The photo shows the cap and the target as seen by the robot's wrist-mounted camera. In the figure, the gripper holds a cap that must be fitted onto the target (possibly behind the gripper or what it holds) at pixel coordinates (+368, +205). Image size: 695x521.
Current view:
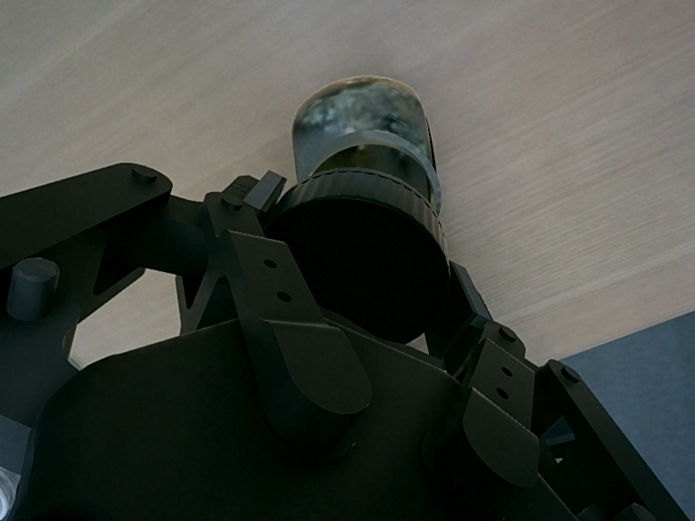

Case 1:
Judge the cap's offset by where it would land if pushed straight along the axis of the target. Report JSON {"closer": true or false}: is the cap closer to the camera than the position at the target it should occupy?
{"closer": false}
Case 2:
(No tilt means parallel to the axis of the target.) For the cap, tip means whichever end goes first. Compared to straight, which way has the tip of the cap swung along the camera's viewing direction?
Toward the camera
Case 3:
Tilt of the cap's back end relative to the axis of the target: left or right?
left
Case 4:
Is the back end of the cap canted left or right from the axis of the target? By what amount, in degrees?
6° left
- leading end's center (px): [354, 252]
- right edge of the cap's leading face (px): [445, 251]
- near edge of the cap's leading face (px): [346, 167]
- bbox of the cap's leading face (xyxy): [266, 167, 446, 318]
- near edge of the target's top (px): [364, 130]
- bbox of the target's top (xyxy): [295, 130, 441, 268]
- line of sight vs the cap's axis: 34°
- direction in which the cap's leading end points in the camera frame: [0.10, -0.57, 0.82]
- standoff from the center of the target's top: 36.3 mm
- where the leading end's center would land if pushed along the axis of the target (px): [353, 214]
